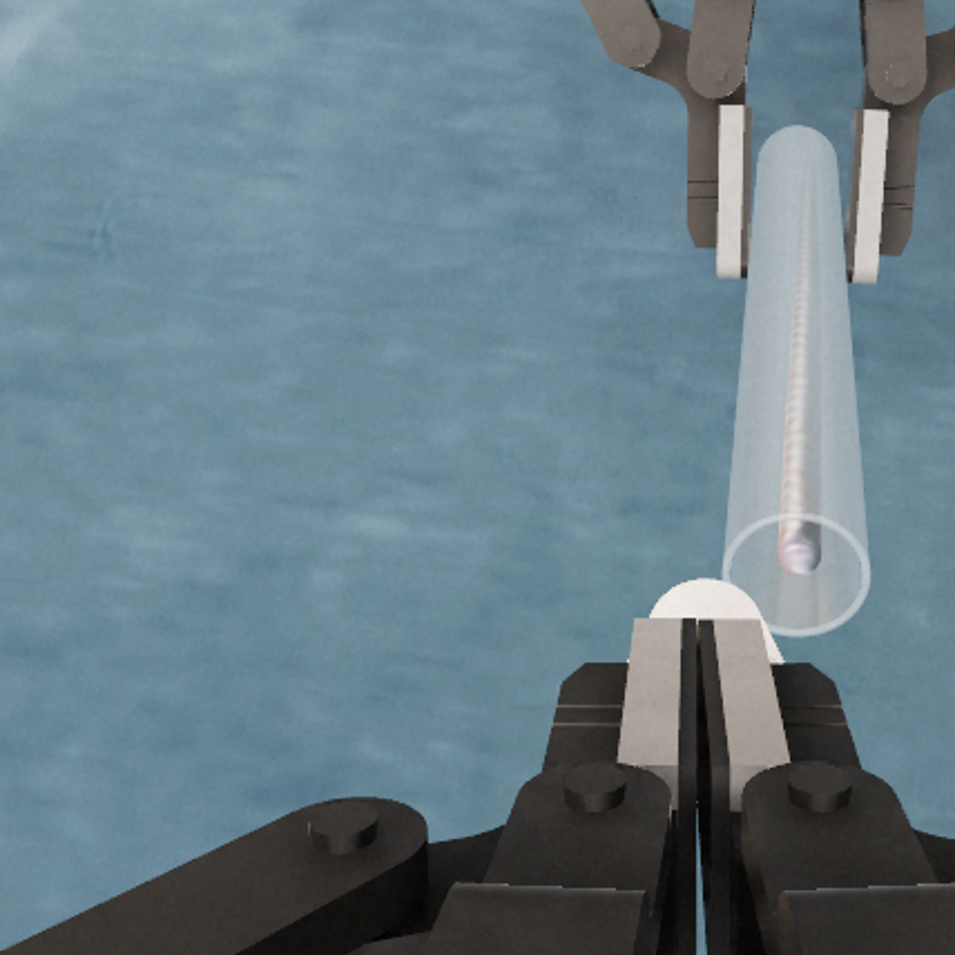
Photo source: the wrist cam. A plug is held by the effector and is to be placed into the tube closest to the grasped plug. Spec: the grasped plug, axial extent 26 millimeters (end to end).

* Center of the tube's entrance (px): (796, 577)
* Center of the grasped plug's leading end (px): (705, 634)
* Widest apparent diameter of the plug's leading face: 119 px
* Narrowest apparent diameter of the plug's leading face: 113 px
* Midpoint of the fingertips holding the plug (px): (698, 730)
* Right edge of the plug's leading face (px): (765, 636)
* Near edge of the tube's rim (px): (799, 521)
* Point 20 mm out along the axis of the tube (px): (796, 664)
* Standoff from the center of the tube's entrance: 20.4 mm
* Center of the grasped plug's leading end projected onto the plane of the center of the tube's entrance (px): (713, 547)

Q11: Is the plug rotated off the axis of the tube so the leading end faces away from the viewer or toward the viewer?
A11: Away

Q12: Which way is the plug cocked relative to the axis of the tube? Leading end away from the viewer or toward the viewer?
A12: Away

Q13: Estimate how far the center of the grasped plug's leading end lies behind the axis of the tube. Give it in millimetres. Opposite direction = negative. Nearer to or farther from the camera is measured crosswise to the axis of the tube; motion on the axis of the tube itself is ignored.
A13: -4.3

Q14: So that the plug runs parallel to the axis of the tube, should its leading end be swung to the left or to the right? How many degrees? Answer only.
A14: 3° right

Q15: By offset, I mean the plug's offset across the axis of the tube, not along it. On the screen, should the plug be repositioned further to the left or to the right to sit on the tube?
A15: It should be repositioned further to the right.
